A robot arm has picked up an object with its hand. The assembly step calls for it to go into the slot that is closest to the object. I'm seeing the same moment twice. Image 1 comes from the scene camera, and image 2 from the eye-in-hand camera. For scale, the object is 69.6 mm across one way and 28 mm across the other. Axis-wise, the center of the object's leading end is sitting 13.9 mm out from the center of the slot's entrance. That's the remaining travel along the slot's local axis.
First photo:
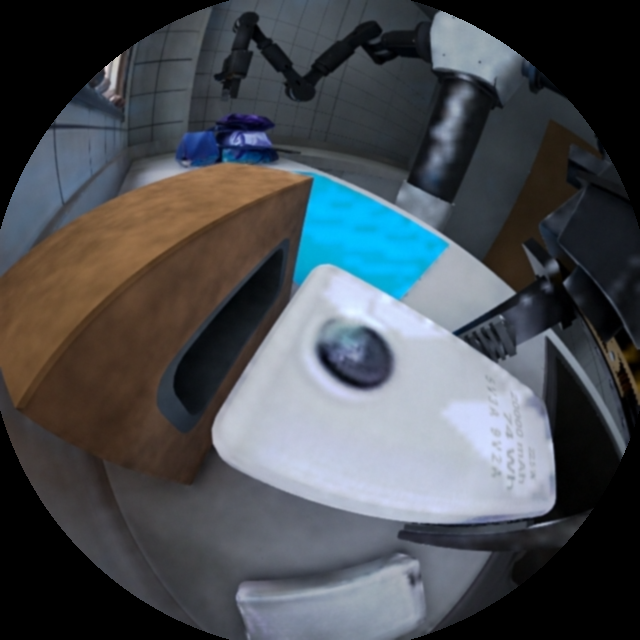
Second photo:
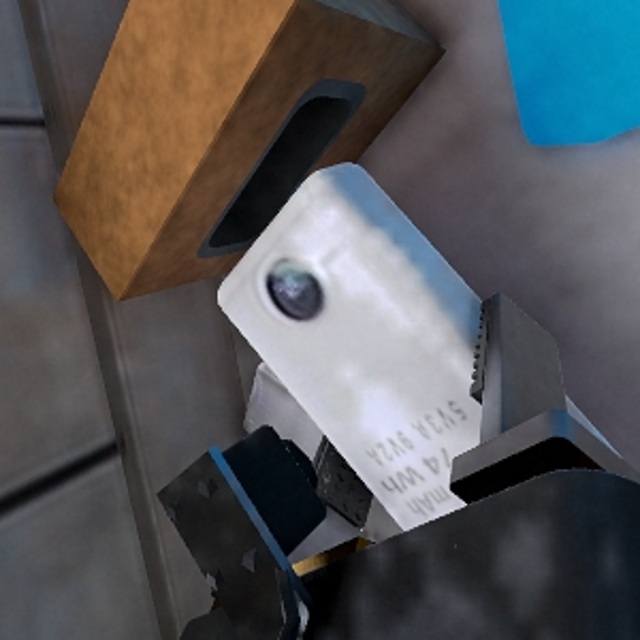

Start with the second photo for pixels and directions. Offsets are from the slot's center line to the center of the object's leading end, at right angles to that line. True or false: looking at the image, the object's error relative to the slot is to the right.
False

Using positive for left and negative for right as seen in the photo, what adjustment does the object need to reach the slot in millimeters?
-11 mm

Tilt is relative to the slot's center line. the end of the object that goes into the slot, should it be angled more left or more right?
right

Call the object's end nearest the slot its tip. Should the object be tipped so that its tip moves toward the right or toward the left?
Its tip should move toward the right.

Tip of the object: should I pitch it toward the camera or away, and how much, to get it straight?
Away, 8°

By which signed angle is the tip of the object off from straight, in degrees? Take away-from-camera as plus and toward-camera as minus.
-8°

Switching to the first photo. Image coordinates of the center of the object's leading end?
(267, 341)

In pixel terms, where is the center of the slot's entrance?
(241, 320)

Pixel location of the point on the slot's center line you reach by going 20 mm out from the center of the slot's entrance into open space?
(294, 341)

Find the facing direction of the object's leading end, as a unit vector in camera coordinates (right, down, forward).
[-0.89, -0.46, -0.03]

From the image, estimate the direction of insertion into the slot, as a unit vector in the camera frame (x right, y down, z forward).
[-0.94, -0.35, 0.04]

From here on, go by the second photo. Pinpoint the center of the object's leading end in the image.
(275, 228)

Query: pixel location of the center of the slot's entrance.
(276, 179)

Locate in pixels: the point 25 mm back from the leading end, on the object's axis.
(323, 283)

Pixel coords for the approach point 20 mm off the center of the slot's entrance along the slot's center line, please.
(310, 222)

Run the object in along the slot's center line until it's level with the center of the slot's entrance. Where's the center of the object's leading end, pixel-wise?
(252, 198)

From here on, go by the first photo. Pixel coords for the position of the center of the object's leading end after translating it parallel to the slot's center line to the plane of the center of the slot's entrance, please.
(227, 324)

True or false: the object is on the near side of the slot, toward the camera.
True
